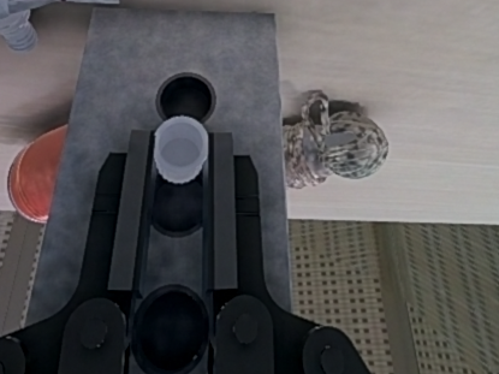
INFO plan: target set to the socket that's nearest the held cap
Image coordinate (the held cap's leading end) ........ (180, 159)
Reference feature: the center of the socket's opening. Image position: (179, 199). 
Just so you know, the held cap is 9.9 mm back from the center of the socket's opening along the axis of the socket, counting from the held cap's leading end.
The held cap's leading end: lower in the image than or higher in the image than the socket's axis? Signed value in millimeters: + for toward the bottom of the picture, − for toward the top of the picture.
-9

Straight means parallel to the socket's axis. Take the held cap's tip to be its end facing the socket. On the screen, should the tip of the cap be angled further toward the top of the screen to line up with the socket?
No

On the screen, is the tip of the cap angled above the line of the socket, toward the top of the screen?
Yes

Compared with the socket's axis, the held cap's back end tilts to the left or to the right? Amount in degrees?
3° right

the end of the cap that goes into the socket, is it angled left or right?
left

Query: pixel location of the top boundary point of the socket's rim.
(181, 169)

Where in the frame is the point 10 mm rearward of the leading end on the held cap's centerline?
(180, 150)

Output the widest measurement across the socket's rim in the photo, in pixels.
65

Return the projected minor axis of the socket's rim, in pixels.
59

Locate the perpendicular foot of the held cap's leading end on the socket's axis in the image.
(177, 192)

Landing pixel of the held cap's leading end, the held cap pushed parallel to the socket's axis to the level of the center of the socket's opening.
(181, 168)
